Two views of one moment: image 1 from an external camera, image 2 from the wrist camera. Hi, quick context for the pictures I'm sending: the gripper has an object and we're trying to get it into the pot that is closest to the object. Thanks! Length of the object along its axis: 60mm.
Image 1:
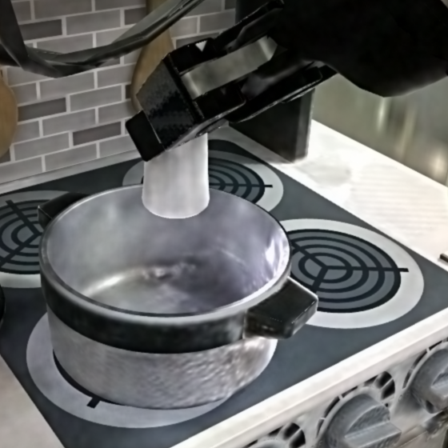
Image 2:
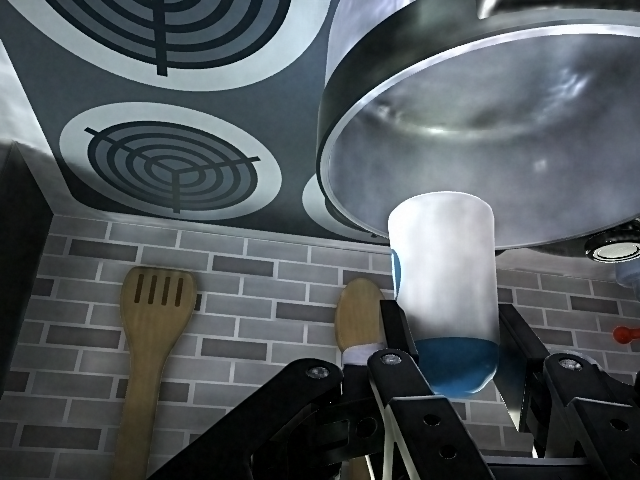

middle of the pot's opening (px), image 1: (166, 240)
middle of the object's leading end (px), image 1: (175, 203)
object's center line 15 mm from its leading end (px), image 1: (175, 178)
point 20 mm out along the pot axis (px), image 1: (167, 204)
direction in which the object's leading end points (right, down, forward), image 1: [-0.03, 0.87, 0.49]
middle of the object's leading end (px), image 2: (439, 213)
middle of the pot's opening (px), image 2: (509, 175)
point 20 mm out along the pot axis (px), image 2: (516, 232)
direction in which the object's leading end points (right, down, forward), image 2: [0.03, -0.91, 0.41]
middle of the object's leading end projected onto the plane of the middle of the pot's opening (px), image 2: (437, 194)
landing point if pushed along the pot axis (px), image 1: (175, 215)

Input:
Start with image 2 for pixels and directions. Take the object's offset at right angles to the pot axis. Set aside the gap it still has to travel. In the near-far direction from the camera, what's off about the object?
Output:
It's too far from the camera.

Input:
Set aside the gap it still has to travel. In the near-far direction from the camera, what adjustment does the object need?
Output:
Move it nearer the camera.

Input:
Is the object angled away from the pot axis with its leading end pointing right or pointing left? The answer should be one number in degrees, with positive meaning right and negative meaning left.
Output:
0

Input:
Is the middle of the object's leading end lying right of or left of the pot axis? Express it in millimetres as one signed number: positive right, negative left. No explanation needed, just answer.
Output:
-23.0

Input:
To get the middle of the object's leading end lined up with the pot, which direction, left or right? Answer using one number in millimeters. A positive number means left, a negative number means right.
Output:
-23.0
